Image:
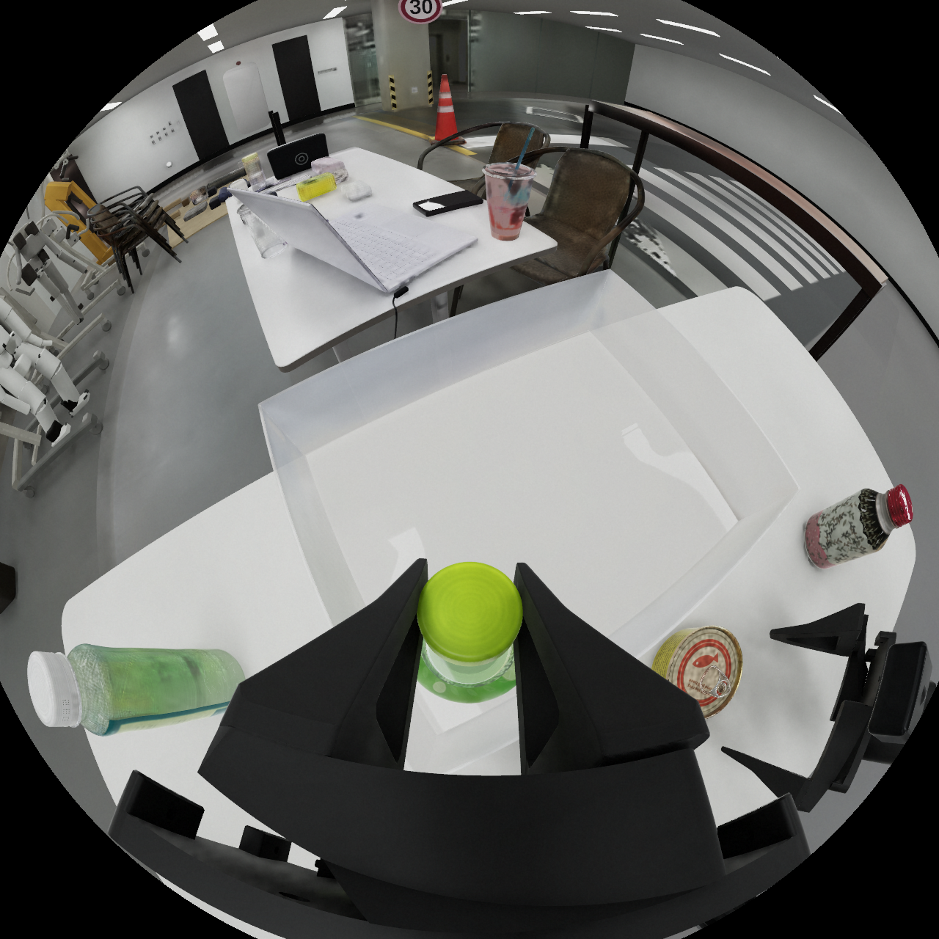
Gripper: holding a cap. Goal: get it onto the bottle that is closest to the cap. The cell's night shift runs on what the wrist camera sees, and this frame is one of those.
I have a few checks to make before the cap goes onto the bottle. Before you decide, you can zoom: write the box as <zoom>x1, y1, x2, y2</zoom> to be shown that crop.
<zoom>360, 500, 550, 690</zoom>
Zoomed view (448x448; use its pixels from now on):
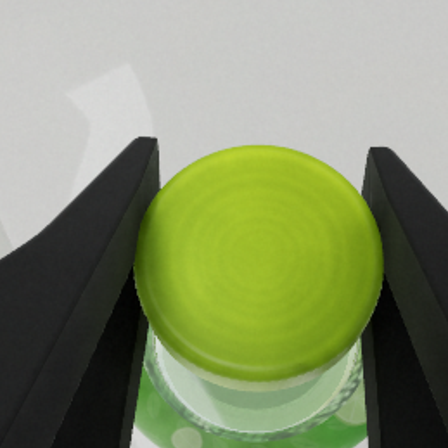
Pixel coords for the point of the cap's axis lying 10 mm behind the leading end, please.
[258, 259]
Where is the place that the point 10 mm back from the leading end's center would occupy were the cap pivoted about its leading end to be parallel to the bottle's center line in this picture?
[257, 277]
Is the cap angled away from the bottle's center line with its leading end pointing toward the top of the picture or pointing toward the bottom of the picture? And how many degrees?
13° down
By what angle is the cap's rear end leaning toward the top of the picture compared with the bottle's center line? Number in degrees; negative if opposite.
+13
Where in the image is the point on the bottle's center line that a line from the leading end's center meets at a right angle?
[255, 346]
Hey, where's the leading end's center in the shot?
[258, 277]
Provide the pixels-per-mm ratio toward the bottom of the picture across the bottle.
7.1
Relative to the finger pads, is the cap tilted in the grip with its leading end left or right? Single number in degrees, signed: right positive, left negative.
+1
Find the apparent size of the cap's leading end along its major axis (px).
235
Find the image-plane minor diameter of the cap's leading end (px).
221
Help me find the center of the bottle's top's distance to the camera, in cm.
11.8 cm
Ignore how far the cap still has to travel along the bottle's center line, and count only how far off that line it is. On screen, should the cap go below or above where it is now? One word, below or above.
below
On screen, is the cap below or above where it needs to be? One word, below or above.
above
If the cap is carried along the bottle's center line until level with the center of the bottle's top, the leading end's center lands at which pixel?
[258, 277]
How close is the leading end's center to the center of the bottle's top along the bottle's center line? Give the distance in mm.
Hard to tell when looking along the axis: about 4 to 17 mm. A look from the side would settle it.
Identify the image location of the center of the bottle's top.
[255, 342]
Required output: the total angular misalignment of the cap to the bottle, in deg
13
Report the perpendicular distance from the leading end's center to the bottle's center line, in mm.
9.1
